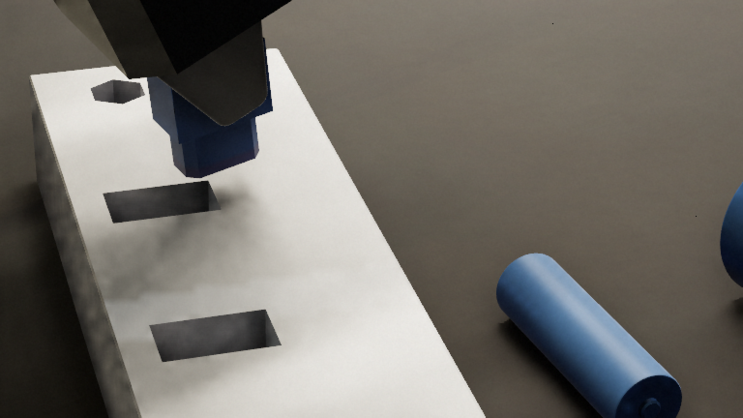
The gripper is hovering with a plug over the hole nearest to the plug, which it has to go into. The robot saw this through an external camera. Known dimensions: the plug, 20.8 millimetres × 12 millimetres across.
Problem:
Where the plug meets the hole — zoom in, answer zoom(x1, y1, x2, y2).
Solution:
zoom(80, 40, 420, 380)
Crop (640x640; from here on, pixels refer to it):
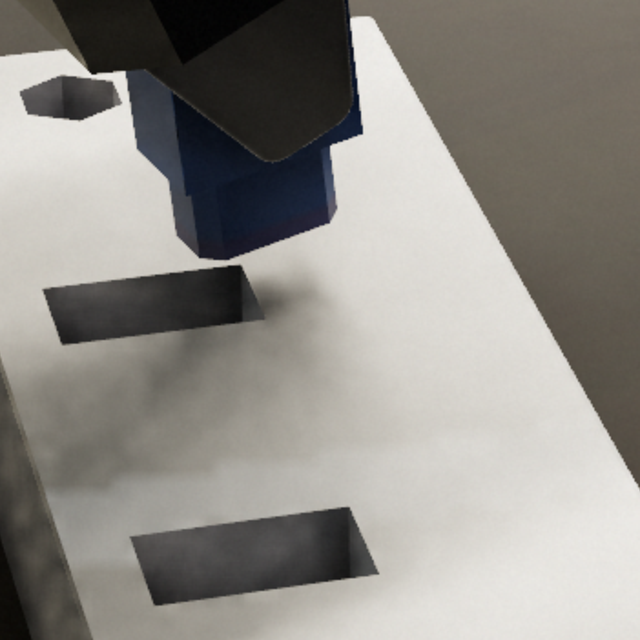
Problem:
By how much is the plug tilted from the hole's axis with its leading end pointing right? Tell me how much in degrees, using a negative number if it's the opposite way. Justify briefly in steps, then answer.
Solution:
Leading end at [261, 226]
10 mm back along its center line: [250, 145]
If it were straight, that would be at [258, 141]
The difference has a component of 8.1 px left
At about 9.55 px/mm, that's 8.1 / 9.55 = 0.8 mm
Its back end leans asin(0.8 / 10) = 5° that way, so its leading end points right
=> 5
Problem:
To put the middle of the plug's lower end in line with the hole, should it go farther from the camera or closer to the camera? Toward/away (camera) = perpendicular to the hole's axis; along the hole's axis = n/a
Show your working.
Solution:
Leading end at [261, 226], hole at [153, 304]
Gap along the axis ≈ 6.2 mm
Pushed straight in, it lands at [262, 277]
Its miss has a component of 22.5 px farther from the camera
Scale that way ≈ 4.47 px/mm
Offset = 22.5 / 4.47 = 5.0 mm
=> closer
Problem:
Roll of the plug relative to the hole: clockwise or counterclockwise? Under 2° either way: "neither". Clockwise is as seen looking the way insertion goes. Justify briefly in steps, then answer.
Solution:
Across its leading end, its midline runs from [192, 250] to [329, 201]
Matched to the hole, that would run from [185, 241] to [336, 210]
So it's rolled about 15° counterclockwise
=> counterclockwise
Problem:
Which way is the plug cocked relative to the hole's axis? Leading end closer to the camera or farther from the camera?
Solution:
farther
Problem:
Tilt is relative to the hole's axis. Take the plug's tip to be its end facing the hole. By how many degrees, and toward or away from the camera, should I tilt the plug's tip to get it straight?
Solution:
4 degrees, toward the camera.
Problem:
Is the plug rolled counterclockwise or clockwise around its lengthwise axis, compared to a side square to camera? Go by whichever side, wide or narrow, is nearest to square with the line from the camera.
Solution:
counterclockwise
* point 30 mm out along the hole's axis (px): [141, 47]
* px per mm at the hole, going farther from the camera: 4.5
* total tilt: 6°
